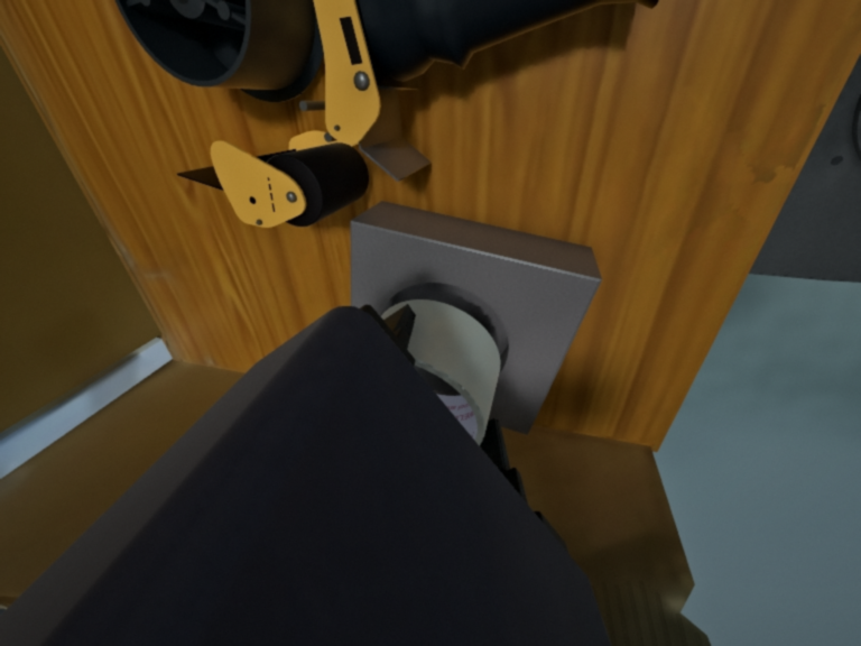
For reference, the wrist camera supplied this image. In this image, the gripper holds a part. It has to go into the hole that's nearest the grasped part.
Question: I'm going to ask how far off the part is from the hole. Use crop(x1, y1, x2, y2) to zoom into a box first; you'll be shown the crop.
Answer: crop(350, 250, 600, 500)
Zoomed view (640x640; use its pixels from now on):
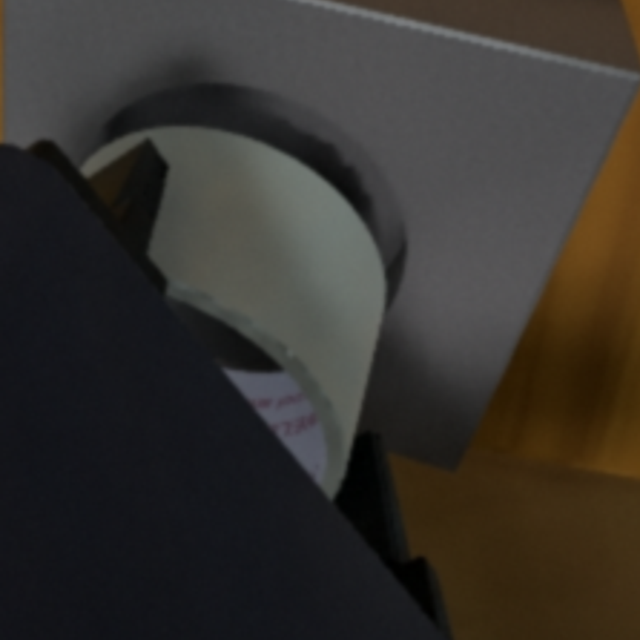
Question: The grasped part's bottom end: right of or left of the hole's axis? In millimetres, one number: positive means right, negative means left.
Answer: -0.7
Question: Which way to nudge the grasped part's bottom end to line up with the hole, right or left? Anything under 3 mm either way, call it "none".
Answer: none
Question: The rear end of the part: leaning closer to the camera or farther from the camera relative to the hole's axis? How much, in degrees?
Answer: 5° farther
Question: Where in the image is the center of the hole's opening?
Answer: (232, 237)
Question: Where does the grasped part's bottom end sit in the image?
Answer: (217, 266)
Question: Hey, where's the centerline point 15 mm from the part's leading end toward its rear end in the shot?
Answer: (198, 307)
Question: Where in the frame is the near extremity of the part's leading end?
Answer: (268, 143)
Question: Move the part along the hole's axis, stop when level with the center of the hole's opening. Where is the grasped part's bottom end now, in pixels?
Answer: (229, 239)
